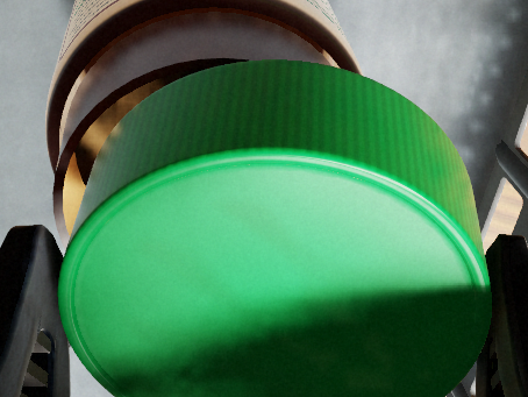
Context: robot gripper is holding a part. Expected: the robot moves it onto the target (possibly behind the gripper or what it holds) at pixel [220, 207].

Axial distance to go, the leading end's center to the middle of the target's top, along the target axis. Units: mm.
7.9 mm

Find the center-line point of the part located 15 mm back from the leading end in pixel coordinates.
(277, 288)

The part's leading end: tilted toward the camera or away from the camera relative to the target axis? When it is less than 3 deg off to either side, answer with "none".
toward

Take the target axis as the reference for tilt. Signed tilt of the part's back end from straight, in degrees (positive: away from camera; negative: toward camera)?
+5°

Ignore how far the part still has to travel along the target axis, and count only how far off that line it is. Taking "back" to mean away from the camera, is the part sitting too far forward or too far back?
too far back

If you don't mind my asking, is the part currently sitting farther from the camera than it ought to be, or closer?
farther

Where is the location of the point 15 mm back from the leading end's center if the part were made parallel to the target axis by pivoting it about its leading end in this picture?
(292, 281)

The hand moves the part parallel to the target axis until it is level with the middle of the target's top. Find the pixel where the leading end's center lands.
(276, 202)

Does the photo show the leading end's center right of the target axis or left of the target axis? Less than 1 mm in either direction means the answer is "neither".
right

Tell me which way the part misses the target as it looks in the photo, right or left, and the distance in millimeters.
Right, 10.2 millimeters

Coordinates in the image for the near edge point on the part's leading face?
(257, 59)

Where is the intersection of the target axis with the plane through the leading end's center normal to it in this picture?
(223, 232)

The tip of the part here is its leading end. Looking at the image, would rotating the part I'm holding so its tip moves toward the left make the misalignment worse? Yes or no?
No

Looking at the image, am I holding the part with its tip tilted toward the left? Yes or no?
No

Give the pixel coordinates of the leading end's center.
(281, 227)
